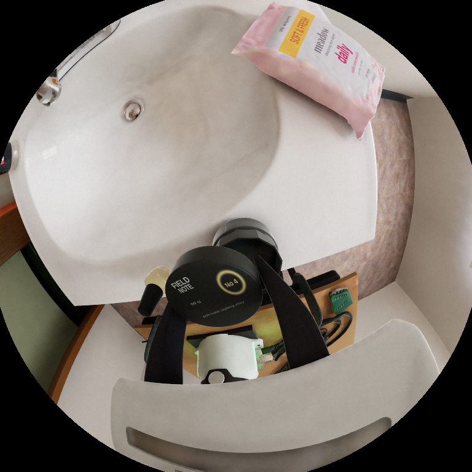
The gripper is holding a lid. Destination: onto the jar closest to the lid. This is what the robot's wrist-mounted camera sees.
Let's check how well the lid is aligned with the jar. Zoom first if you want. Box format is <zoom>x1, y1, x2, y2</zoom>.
<zoom>130, 160, 340, 370</zoom>
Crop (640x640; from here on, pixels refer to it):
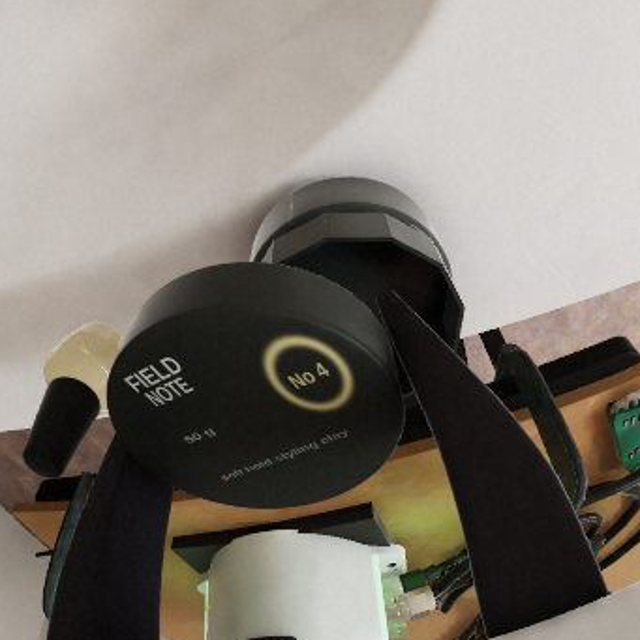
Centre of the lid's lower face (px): (258, 376)
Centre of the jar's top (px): (354, 335)
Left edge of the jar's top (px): (242, 335)
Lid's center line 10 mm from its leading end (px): (255, 403)
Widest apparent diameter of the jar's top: 221 px
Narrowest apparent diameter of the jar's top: 174 px
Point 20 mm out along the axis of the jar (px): (360, 381)
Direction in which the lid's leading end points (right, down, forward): [-0.03, -0.45, 0.89]
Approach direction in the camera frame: [-0.03, -0.45, 0.89]
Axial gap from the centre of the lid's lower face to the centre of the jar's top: 17 mm
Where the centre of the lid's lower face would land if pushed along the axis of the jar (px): (262, 338)
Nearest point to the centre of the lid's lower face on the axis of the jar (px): (359, 372)
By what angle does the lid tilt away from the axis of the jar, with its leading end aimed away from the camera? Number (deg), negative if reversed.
0
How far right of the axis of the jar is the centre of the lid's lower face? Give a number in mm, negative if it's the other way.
-27
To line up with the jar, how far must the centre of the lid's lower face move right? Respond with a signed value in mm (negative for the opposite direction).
27
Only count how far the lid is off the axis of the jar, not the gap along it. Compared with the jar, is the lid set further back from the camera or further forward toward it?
Further back
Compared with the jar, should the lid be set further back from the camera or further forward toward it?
Further forward
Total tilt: 0°
